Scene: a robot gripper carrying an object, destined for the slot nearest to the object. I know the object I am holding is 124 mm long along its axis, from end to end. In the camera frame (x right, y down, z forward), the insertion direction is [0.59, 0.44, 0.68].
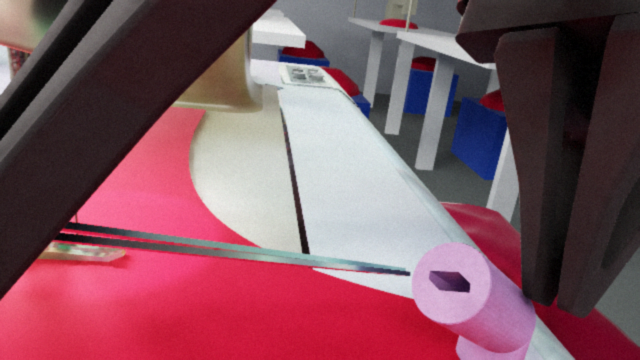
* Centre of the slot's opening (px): (448, 281)
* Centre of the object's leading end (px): (400, 271)
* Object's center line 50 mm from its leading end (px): (220, 250)
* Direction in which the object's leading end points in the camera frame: [0.72, 0.20, 0.66]
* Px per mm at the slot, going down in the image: 3.5
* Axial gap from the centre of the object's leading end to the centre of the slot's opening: 23.7 mm
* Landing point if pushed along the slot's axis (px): (442, 298)
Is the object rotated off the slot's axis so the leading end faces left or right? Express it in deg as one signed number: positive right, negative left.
10
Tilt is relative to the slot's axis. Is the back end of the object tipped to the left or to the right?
left
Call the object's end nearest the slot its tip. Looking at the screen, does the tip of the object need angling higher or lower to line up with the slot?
Lower
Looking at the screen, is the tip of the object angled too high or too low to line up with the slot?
Too high
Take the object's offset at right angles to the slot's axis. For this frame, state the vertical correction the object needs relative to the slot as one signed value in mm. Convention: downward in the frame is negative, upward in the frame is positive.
+4.3 mm
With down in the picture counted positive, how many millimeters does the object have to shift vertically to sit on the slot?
-4.3 mm
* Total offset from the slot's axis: 5.0 mm
